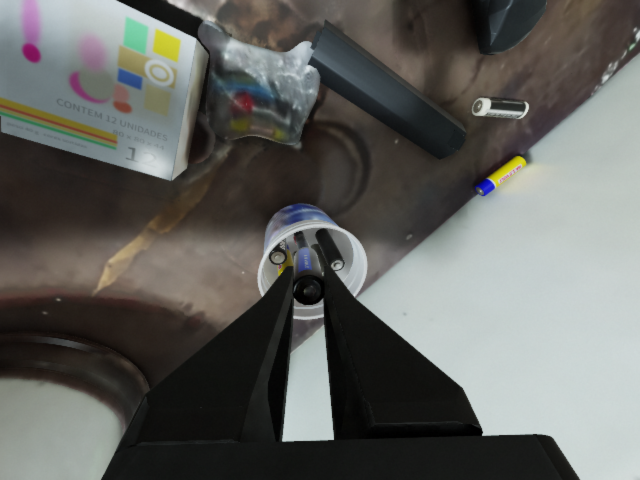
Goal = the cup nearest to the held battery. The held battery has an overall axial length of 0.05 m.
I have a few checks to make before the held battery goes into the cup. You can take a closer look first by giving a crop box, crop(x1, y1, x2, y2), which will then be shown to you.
crop(150, 40, 480, 370)
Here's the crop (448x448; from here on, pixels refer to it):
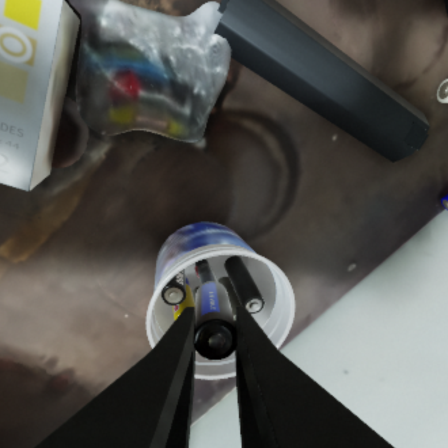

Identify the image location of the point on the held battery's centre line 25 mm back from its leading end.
[213, 314]

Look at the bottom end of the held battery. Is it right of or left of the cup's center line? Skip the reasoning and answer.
left

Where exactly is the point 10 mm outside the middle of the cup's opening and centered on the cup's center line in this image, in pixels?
[228, 331]

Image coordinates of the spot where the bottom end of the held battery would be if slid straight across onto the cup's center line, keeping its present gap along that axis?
[232, 344]

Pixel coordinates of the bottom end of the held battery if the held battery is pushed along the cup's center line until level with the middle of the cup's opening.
[204, 275]

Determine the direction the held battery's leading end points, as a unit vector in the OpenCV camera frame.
[-0.08, -0.22, 0.97]

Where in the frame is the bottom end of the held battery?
[211, 295]

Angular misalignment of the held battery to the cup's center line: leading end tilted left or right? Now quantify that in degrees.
4° right

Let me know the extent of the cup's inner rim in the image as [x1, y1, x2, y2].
[150, 254, 291, 376]

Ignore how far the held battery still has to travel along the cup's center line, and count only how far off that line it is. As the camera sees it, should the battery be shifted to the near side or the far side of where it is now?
the far side

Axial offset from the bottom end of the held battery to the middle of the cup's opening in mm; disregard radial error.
20.7 mm

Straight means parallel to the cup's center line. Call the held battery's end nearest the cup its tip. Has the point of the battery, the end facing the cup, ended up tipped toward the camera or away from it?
Away from it

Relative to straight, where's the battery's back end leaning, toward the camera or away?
It's leaning toward the camera.

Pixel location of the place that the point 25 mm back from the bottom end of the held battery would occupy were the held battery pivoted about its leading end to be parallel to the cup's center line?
[223, 327]

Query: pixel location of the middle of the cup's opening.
[224, 320]

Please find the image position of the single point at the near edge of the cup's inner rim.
[201, 259]
